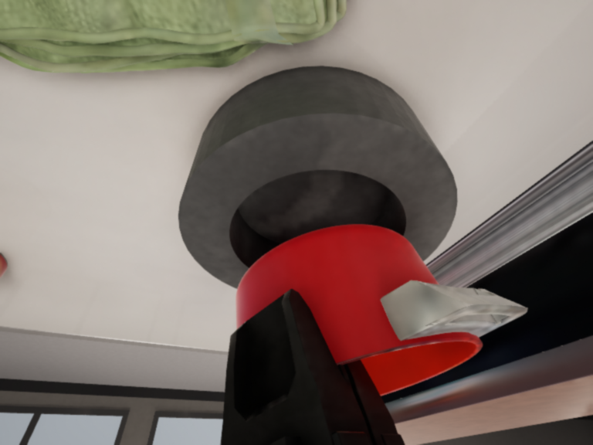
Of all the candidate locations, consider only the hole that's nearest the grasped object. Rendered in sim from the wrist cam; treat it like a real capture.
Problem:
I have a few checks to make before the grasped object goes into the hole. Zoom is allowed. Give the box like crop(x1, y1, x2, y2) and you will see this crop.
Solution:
crop(170, 110, 460, 400)
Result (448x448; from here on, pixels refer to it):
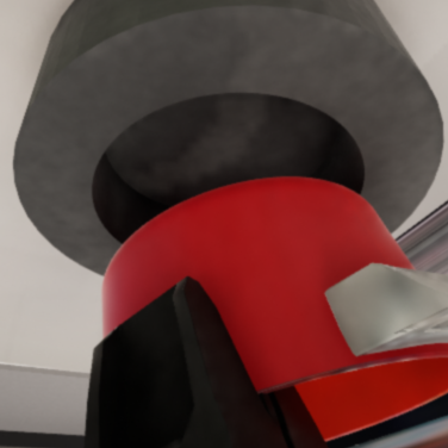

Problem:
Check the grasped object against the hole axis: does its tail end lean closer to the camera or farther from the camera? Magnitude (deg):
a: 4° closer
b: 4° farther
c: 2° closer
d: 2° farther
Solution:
b

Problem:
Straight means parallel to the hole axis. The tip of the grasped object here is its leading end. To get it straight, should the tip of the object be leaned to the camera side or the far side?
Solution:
Lean it 4° to the far side.

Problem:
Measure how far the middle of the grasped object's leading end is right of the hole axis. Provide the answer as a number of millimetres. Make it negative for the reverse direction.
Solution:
1

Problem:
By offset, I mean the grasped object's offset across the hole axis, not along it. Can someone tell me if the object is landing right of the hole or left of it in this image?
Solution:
It's landing right of it.

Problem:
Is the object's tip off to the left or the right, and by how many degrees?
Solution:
The left, 10°

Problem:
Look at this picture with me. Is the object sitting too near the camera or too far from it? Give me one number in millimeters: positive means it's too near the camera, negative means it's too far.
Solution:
-5 mm

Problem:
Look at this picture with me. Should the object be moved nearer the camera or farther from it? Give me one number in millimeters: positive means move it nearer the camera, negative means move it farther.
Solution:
+5 mm
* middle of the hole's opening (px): (227, 200)
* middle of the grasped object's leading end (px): (237, 255)
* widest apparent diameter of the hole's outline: 273 px
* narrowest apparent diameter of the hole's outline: 175 px
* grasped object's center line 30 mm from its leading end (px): (269, 356)
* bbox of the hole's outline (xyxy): [92, 93, 364, 269]
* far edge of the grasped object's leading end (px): (241, 303)
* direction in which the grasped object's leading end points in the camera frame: [-0.21, -0.75, 0.62]
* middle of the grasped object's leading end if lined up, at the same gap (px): (232, 247)
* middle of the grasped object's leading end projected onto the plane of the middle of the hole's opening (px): (231, 208)
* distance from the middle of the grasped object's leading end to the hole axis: 5 mm
